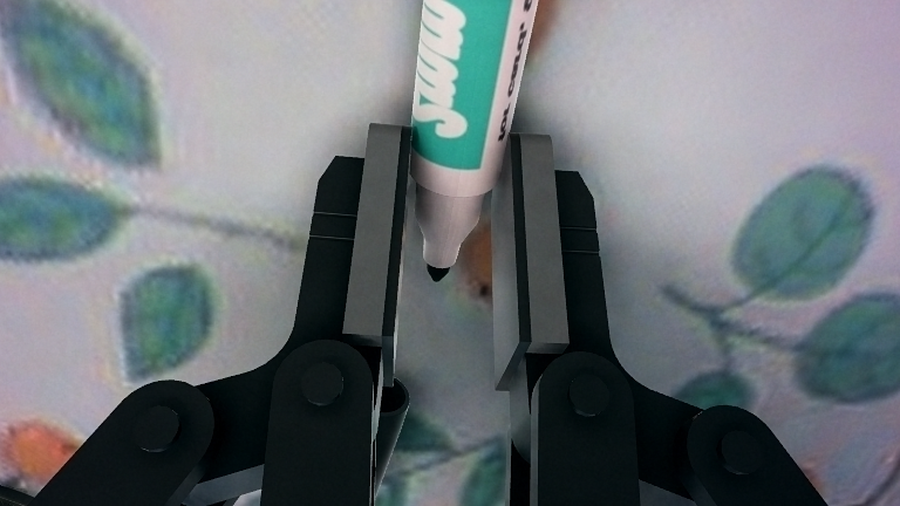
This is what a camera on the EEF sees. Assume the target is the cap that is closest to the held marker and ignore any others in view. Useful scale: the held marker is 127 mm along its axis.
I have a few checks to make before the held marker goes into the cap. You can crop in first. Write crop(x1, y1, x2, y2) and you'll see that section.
crop(170, 100, 570, 500)
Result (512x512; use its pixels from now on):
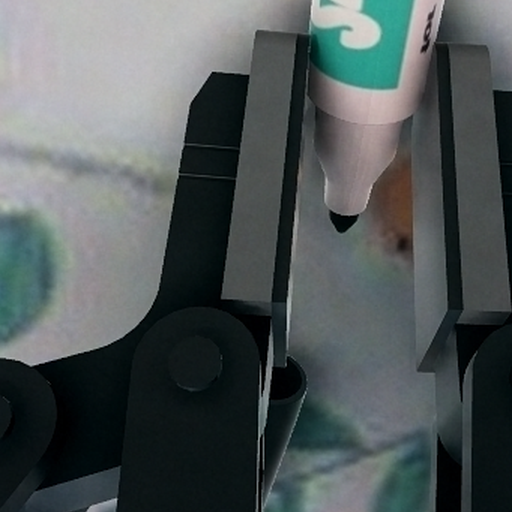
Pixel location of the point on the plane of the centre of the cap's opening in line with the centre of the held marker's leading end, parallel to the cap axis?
[289, 389]
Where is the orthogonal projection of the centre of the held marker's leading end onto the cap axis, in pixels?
[315, 214]
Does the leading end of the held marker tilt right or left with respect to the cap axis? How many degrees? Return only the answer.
7° right
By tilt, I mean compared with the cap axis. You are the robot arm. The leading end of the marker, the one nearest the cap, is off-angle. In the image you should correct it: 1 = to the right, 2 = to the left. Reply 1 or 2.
2
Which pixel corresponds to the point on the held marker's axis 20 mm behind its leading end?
[357, 127]
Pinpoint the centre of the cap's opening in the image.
[266, 374]
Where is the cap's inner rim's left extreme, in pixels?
[231, 363]
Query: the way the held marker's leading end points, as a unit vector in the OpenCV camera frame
[-0.13, 0.74, 0.66]
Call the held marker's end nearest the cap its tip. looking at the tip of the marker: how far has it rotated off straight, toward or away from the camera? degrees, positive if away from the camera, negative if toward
+15°
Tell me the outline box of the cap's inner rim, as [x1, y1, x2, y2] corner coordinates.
[230, 350, 301, 399]
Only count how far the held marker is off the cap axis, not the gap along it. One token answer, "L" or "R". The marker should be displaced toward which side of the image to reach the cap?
L
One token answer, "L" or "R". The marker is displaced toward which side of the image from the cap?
R
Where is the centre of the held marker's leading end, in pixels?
[341, 229]
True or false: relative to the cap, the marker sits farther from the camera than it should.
False
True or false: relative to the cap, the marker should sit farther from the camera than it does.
True
